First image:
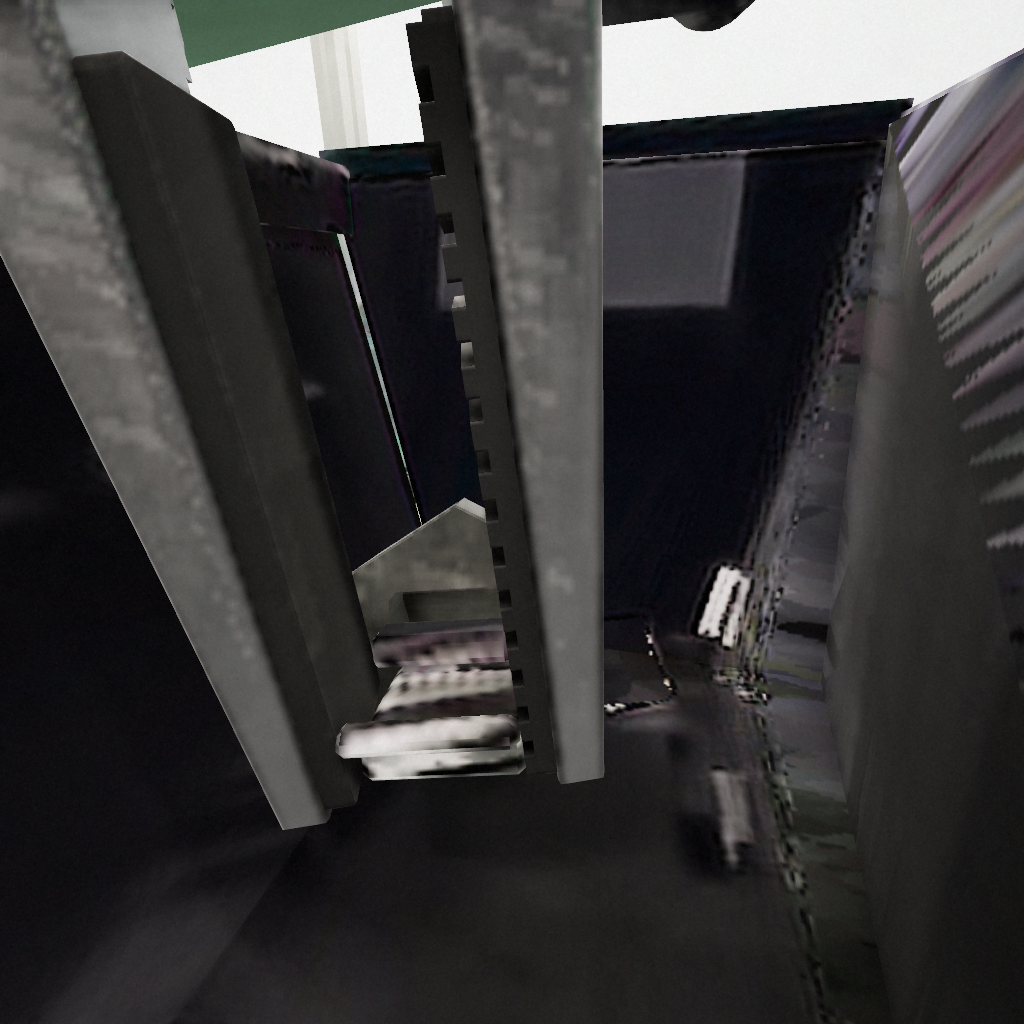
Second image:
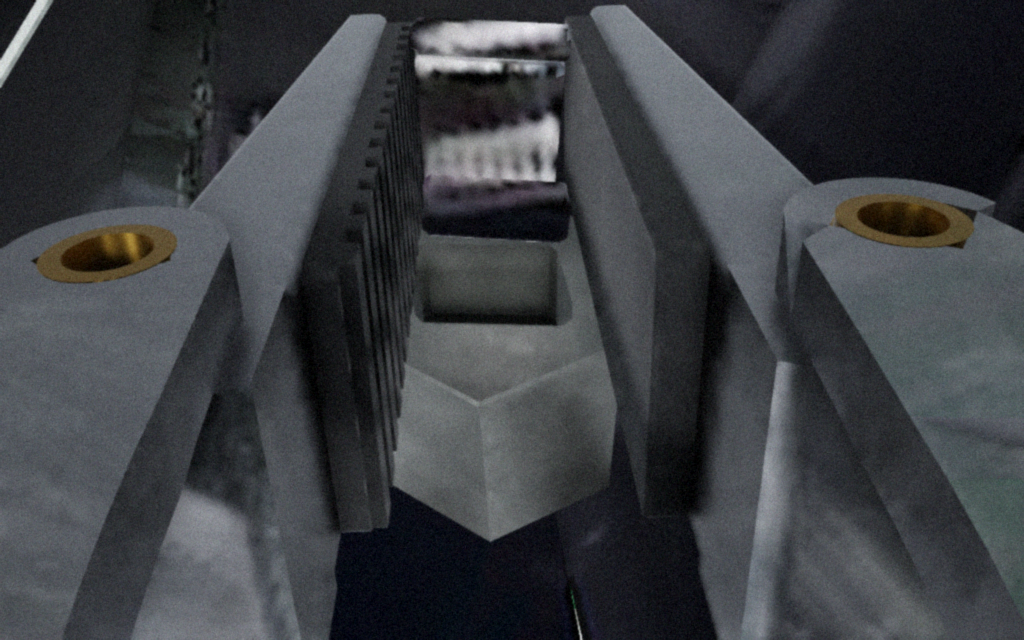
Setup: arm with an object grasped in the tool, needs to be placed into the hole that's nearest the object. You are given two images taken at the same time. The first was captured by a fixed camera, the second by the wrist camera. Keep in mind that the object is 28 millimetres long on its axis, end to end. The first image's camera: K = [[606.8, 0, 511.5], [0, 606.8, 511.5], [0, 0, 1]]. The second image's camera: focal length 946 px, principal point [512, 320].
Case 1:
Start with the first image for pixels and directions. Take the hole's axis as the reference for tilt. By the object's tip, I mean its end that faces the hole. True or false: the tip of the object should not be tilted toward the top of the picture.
True

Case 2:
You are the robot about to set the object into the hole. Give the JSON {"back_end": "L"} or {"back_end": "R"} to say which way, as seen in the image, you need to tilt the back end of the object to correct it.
{"back_end": "R"}

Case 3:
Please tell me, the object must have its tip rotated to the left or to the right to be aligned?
To the left.

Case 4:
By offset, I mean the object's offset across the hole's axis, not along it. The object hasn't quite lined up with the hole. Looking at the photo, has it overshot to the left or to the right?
It has overshot to the left.

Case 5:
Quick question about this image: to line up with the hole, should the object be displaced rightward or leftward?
It should be displaced rightward.
